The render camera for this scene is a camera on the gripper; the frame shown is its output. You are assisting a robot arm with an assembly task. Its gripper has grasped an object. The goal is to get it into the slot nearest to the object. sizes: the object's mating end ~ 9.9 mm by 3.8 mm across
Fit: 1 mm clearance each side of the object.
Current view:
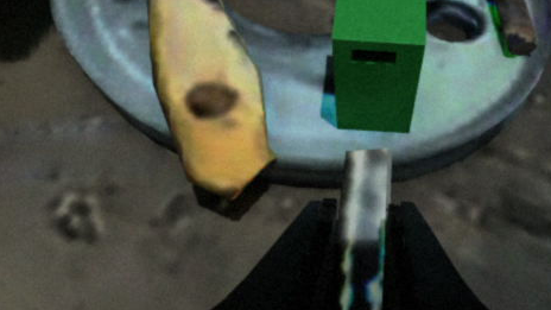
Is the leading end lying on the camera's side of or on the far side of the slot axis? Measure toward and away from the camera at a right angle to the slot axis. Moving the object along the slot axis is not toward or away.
Camera's side

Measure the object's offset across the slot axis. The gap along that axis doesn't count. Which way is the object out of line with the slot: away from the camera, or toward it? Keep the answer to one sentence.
It is out of line toward the camera.

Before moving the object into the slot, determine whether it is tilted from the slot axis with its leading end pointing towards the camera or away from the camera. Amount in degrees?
Towards, 6 degrees

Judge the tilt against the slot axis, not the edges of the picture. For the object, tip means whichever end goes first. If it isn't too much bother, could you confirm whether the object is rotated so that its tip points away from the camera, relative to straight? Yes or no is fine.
No

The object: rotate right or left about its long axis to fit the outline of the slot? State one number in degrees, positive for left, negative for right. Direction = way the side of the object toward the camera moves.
-20

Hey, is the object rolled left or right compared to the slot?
Left

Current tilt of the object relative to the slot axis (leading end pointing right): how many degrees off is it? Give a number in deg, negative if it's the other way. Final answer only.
0

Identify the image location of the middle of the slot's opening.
(373, 57)

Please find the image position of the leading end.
(368, 152)

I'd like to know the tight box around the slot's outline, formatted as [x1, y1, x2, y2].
[350, 49, 396, 65]

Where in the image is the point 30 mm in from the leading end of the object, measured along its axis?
(357, 303)

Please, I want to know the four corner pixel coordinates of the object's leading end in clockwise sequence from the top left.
(345, 150), (387, 147), (392, 154), (351, 156)

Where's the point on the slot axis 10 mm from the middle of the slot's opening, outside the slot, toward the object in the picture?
(371, 89)

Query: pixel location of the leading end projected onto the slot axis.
(365, 164)

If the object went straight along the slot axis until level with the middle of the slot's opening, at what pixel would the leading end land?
(376, 42)
